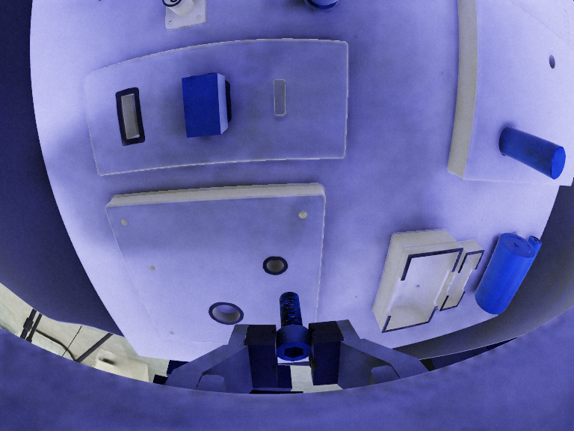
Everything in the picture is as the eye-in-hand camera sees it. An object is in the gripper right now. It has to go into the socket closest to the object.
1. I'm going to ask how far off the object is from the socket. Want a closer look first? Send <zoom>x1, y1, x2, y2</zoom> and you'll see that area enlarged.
<zoom>190, 220, 370, 400</zoom>
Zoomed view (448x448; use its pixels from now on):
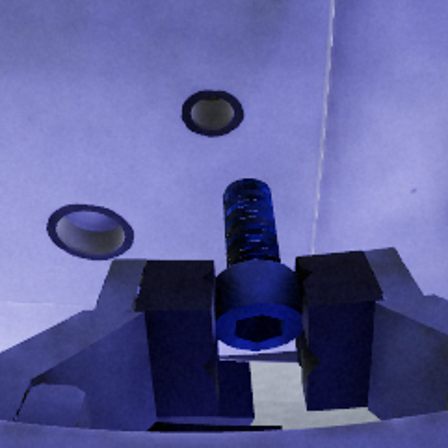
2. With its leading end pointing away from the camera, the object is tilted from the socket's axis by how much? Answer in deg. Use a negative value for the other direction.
2
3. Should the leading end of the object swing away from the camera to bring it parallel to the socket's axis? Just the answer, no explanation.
No
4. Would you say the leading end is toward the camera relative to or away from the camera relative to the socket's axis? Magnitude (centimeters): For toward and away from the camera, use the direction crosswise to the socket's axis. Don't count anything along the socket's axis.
Toward, 0.34 cm
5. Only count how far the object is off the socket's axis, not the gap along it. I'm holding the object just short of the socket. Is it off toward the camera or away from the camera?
It's off toward the camera.
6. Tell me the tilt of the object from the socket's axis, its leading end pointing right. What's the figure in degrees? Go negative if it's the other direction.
1
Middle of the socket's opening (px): (212, 114)
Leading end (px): (246, 193)
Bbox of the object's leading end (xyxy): [222, 175, 271, 209]
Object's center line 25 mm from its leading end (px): (256, 311)
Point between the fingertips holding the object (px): (255, 293)
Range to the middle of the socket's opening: 13.1 cm
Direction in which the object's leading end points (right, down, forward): [-0.05, -0.43, 0.90]
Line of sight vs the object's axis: 44 degrees
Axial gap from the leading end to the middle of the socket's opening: 2.63 cm
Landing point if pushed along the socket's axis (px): (237, 99)
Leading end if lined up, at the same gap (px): (216, 208)
